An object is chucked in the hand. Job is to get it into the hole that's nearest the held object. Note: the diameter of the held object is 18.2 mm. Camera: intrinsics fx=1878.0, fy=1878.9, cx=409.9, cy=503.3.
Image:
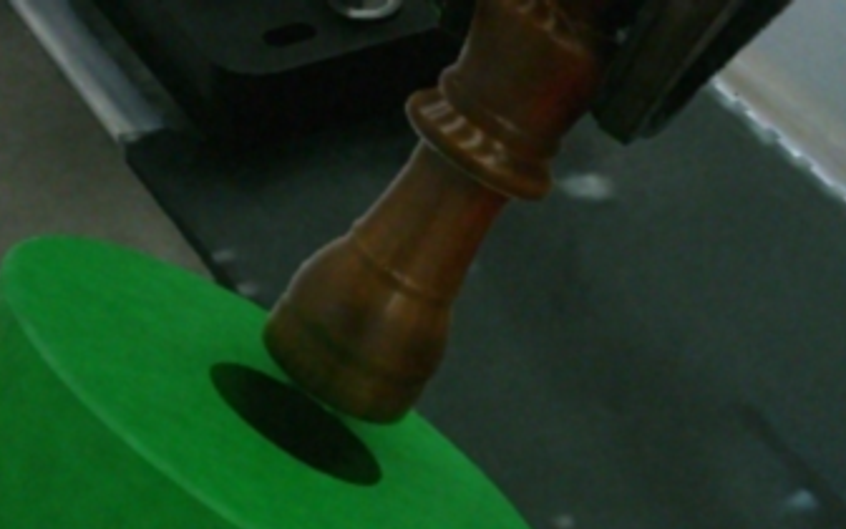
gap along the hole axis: 5.1 mm
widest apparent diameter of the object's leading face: 170 px
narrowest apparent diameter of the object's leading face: 61 px
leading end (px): [332, 374]
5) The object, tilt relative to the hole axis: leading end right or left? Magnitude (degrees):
right, 1 deg
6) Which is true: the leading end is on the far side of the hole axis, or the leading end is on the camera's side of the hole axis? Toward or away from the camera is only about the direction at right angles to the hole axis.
far side
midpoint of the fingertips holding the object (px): [523, 57]
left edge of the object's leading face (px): [261, 327]
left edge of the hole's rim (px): [211, 365]
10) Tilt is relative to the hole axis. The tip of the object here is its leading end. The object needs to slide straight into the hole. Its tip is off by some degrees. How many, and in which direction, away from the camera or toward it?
6 degrees, away from the camera.
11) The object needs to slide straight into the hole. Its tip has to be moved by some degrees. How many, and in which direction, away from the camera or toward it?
6 degrees, toward the camera.
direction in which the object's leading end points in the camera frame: [-0.52, 0.76, 0.39]
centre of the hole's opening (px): [296, 423]
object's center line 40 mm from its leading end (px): [537, 58]
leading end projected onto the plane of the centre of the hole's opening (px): [306, 412]
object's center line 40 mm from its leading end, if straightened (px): [545, 58]
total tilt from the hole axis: 6 deg
